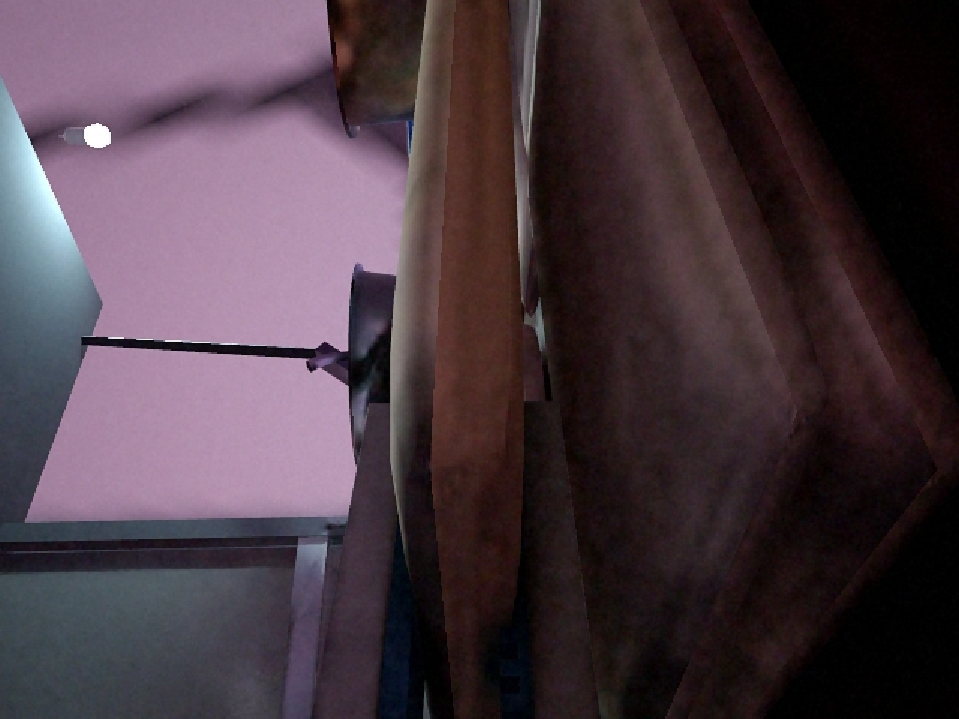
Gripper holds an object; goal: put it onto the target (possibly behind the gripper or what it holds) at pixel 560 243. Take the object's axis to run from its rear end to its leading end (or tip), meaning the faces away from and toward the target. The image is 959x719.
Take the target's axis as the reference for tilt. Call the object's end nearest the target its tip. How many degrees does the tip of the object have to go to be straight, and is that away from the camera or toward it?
3.4°, away from the camera
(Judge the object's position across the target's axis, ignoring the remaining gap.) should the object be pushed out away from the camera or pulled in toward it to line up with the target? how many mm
pulled in toward the camera, 4 mm
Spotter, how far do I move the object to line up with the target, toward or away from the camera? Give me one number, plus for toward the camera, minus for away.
+4 mm
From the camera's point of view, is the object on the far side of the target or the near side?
The far side
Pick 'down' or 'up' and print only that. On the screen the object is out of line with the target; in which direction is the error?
down
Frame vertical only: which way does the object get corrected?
Toward the top
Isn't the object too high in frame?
No
